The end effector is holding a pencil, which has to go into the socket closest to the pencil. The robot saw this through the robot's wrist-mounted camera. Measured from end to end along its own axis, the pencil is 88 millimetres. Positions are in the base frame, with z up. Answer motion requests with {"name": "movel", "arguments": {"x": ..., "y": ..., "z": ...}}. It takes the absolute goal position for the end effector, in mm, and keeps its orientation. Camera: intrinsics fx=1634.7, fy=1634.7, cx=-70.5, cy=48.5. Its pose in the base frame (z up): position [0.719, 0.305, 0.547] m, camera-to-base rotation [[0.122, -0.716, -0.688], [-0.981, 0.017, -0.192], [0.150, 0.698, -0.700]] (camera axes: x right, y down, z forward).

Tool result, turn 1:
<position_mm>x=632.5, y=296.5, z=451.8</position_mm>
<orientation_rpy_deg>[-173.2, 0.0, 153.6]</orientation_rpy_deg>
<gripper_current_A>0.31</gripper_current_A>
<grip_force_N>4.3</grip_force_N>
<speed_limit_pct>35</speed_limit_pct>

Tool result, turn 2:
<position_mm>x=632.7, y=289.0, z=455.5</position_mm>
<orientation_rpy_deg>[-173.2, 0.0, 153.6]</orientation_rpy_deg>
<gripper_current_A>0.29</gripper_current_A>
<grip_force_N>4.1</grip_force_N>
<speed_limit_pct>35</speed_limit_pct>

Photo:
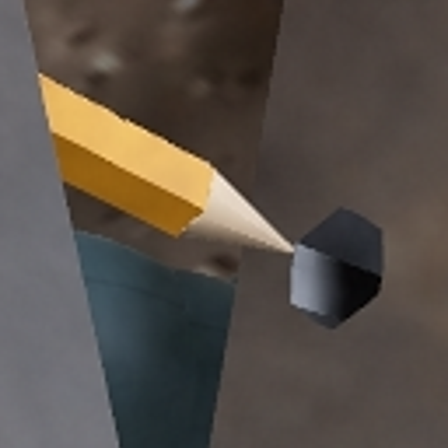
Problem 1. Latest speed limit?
35%
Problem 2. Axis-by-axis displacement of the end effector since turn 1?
x=0.2, y=-7.5, z=3.7
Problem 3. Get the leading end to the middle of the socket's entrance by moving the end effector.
{"name": "movel", "arguments": {"x": 631.6, "y": 284.8, "z": 456.7}}
